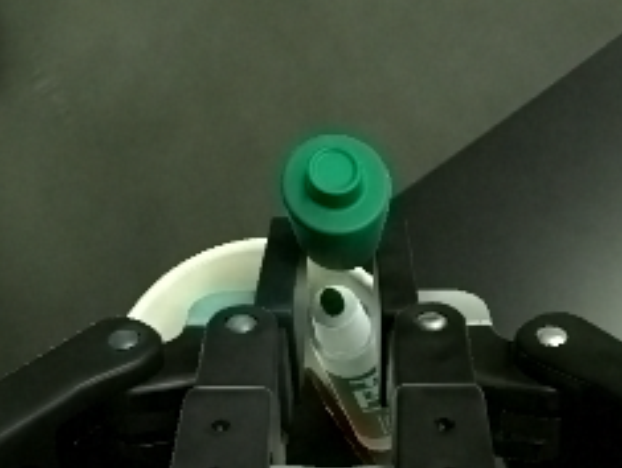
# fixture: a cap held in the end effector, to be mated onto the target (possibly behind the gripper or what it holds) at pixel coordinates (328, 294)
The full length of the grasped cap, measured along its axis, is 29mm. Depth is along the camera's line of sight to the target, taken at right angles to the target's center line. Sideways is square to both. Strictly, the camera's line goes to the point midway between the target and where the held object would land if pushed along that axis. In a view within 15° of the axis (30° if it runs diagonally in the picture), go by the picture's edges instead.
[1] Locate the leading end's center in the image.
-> (338, 232)
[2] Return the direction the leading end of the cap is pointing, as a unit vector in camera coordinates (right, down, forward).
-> [0.01, 0.56, 0.83]
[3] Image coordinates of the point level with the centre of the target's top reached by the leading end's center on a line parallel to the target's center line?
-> (362, 275)
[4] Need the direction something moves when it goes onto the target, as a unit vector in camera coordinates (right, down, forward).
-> [0.18, 0.54, 0.83]
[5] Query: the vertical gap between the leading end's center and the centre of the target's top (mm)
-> 27.3 mm
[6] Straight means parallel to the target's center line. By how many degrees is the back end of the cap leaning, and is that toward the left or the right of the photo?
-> 9°, toward the right.
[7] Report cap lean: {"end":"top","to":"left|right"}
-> {"end":"top","to":"right"}
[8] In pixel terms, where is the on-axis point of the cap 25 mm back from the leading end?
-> (334, 174)
